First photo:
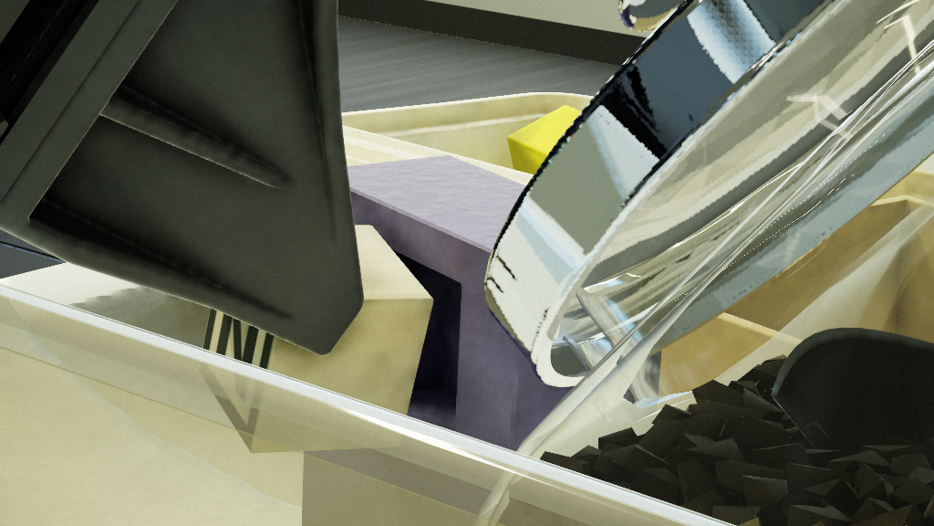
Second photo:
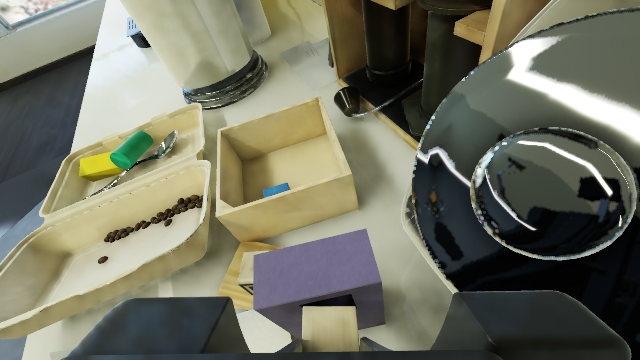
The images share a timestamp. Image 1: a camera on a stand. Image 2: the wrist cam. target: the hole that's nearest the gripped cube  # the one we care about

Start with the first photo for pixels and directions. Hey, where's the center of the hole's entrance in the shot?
[412, 343]

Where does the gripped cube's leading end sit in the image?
[386, 334]

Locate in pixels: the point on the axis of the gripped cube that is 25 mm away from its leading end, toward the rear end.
[260, 336]

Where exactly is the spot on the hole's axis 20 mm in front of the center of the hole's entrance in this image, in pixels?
[319, 358]

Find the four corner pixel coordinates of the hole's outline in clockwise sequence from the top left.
[372, 240], [462, 282], [453, 449], [366, 399]

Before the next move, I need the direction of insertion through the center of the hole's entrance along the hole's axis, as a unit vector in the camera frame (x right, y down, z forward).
[0.83, -0.12, 0.55]

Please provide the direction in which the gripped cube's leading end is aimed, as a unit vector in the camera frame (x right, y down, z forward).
[0.88, 0.00, 0.47]

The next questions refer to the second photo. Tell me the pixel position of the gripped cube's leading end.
[328, 315]

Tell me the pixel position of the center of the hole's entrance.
[330, 306]

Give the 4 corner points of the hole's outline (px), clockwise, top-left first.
[299, 305], [351, 293], [357, 308], [311, 318]

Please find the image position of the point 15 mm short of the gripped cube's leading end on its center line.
[329, 344]

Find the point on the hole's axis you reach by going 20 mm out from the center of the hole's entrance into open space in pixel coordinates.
[336, 344]

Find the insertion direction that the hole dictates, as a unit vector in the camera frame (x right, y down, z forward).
[-0.15, -0.75, 0.64]

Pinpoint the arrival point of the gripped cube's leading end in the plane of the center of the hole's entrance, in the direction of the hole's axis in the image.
[327, 306]

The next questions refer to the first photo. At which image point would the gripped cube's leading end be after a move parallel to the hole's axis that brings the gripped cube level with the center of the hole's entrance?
[409, 331]

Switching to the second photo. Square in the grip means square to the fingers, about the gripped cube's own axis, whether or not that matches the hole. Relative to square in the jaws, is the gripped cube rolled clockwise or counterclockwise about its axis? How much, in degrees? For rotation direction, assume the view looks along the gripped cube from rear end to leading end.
clockwise, 1°

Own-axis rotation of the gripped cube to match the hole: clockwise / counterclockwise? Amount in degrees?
counterclockwise, 12°

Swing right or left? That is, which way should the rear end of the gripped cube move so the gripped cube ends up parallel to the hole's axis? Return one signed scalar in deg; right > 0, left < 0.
+8

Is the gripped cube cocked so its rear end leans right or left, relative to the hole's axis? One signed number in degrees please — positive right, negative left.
-8

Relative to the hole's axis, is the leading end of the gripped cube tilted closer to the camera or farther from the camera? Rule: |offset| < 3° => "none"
farther

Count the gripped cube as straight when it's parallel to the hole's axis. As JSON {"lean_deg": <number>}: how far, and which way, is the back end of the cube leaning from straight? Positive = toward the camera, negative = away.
{"lean_deg": 4}

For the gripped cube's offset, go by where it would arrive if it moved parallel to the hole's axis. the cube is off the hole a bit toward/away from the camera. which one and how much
toward, 1.8 mm

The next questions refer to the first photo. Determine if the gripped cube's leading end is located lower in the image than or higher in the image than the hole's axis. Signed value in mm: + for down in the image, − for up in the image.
-2.3

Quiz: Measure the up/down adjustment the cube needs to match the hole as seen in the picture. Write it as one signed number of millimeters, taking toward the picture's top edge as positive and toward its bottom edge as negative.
-2.3 mm
